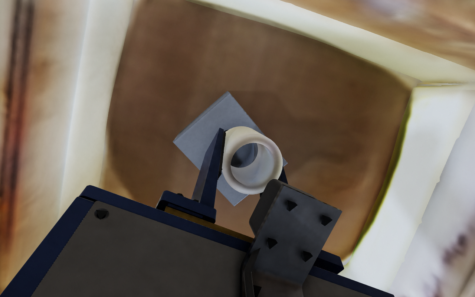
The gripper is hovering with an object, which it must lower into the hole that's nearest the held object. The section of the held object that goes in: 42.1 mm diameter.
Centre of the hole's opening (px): (232, 151)
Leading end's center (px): (240, 150)
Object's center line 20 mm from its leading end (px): (245, 155)
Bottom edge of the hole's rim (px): (232, 173)
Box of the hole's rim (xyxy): [209, 129, 255, 173]
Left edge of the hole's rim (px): (209, 152)
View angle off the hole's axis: 16°
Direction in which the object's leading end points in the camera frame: [-0.17, -0.20, 0.96]
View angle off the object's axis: 16°

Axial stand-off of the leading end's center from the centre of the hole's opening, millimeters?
Hard to tell from this far: about 17 to 43 mm. A closer look would help.
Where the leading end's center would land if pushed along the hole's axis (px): (238, 144)

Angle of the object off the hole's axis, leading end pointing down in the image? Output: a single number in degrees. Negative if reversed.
+3

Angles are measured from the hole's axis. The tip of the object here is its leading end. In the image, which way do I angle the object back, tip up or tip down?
Tip up

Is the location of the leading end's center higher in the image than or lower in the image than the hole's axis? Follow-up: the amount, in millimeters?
Higher, 7.0 mm

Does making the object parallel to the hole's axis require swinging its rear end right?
No

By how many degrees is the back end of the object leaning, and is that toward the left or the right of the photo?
5°, toward the right.

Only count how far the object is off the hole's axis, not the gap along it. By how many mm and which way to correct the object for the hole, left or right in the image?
5.3 mm left

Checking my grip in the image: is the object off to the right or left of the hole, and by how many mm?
Right, 5.3 mm
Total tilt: 6°
